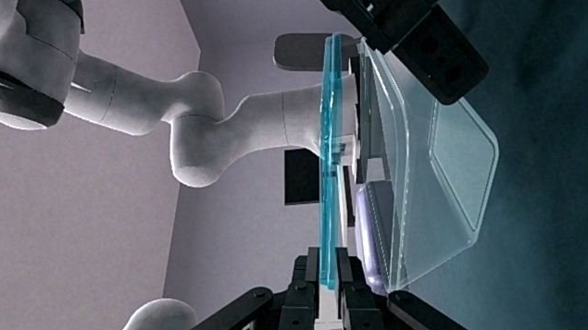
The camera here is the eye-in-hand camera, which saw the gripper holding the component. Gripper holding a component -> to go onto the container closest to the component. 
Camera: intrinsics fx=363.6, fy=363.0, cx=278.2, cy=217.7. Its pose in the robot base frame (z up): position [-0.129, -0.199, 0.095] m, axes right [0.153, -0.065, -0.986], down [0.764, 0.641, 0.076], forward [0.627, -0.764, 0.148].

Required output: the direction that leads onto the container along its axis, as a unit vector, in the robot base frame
[0.00, 0.00, -1.00]
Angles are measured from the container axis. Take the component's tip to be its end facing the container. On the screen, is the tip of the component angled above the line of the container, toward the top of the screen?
No
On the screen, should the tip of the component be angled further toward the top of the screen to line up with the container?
Yes
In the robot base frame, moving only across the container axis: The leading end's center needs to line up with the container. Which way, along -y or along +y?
+y
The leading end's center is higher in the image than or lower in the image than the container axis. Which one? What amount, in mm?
2 mm higher
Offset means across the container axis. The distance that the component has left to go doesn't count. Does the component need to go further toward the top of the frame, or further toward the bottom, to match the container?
Further toward the bottom
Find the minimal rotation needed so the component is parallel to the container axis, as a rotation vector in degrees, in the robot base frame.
[-3, 5, 0]
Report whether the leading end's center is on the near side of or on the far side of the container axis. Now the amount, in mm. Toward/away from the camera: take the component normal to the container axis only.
Hard to tell from this view: probably between 1 mm to the near side and 21 mm to the far side. I'd look again from closer, or from another side.
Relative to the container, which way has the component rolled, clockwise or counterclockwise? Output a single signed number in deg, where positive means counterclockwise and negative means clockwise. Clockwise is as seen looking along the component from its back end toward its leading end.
+1
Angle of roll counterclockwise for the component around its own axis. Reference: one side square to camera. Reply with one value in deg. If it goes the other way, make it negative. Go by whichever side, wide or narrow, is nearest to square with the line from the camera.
-29
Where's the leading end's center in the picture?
(337, 157)
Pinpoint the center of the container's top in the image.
(373, 157)
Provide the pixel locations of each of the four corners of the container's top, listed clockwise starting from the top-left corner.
(360, 29), (400, 123), (389, 307), (361, 171)
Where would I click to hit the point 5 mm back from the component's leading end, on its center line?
(329, 157)
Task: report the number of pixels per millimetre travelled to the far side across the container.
0.2
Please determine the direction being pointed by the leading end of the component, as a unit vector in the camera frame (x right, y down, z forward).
[0.99, 0.02, -0.14]
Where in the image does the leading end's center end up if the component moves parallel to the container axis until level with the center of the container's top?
(372, 153)
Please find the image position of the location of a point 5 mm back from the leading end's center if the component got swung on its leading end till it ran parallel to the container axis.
(329, 157)
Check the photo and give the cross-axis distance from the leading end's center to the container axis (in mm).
3
